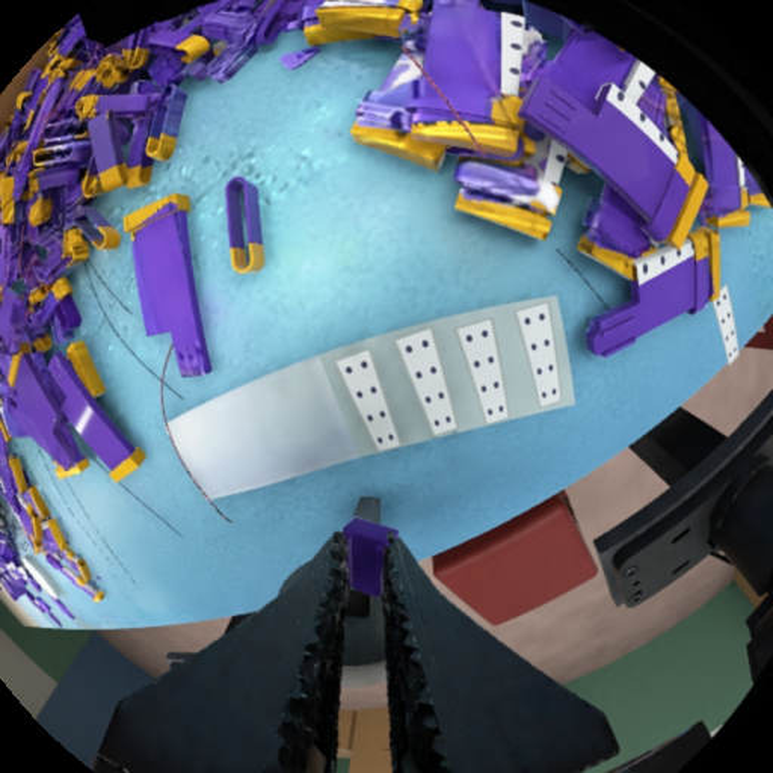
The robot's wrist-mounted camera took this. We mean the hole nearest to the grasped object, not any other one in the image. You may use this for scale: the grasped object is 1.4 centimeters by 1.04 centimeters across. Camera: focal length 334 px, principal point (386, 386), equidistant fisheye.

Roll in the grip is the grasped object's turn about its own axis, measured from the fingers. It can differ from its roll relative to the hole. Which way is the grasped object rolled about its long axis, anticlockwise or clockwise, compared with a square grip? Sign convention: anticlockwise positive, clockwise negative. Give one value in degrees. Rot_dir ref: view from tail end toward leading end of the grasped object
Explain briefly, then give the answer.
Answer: Across its leading end, its midline runs from (355, 581) to (384, 592)
Square in the fingers, that would run from (353, 586) to (385, 587)
So it's rolled about 27° clockwise
=> -27

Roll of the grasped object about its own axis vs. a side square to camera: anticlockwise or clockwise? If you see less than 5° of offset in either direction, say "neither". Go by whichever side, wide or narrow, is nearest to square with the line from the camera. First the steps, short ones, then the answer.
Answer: Across its leading end, its midline runs from (355, 581) to (384, 592)
Square to the camera, that would run from (353, 586) to (385, 587)
So it's rolled about 27° clockwise
=> clockwise

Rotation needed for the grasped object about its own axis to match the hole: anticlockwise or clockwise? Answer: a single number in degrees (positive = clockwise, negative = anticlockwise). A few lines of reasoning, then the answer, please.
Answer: Across its leading end, its midline runs from (355, 581) to (384, 592)
Matched to the hole, that would run from (354, 585) to (385, 588)
So it's rolled about 21° clockwise
=> -21

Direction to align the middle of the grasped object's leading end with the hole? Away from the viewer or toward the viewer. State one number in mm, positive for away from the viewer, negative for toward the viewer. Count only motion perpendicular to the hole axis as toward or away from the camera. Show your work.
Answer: Leading end at (369, 587), hole at (349, 602)
Gap along the axis ≈ 12.7 mm
Pushed straight in, it lands at (369, 608)
Its miss has a component of 6.0 px toward the viewer
Scale that way ≈ 2.31 px/mm
Offset = 6.0 / 2.31 = 2.6 mm
=> 2.6

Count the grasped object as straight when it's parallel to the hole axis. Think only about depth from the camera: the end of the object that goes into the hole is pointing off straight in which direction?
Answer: Toward the camera

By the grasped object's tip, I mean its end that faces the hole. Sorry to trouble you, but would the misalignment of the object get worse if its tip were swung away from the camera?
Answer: No

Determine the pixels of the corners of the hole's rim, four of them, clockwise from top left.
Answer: (331, 587), (373, 592), (370, 618), (324, 612)

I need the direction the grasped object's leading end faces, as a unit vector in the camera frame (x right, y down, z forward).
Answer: [-0.04, 0.97, 0.23]

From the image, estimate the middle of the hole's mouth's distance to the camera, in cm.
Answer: 12.1 cm

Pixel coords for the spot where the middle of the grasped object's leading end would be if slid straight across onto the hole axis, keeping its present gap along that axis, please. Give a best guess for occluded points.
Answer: (348, 580)
